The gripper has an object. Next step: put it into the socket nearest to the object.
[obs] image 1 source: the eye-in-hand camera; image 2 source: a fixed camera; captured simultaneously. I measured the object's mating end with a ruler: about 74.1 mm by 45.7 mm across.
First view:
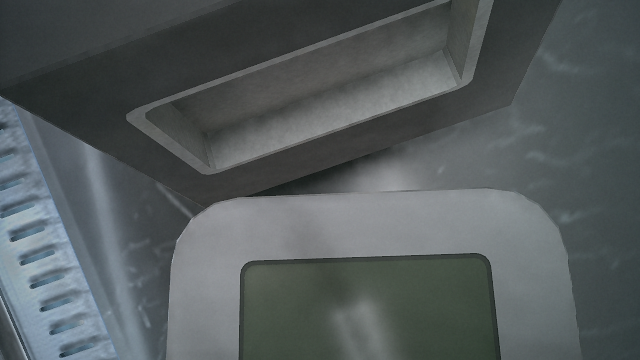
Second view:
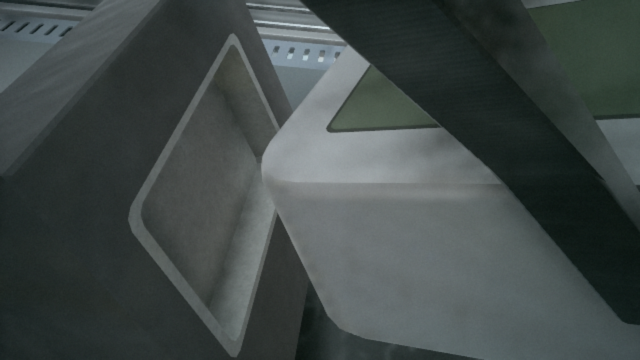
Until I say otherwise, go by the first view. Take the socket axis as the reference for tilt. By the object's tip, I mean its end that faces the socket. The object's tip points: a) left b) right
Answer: b
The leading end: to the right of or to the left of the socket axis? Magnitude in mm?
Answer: 0 mm
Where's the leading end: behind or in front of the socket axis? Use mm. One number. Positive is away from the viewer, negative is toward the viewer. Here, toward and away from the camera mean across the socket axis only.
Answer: 0
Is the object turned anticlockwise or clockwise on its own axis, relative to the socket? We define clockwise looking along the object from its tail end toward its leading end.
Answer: clockwise
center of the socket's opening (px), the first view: [323, 97]
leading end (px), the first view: [361, 213]
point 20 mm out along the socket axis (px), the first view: [348, 170]
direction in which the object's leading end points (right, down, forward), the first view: [-0.02, -0.96, 0.27]
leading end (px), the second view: [341, 158]
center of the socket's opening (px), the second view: [234, 178]
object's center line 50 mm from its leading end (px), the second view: [555, 154]
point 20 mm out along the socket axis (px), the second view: [302, 165]
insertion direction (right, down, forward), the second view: [-0.94, 0.17, 0.31]
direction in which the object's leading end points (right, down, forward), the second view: [-0.86, 0.00, 0.51]
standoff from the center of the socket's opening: 31 mm
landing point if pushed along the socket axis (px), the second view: [235, 178]
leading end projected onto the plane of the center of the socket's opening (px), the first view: [322, 97]
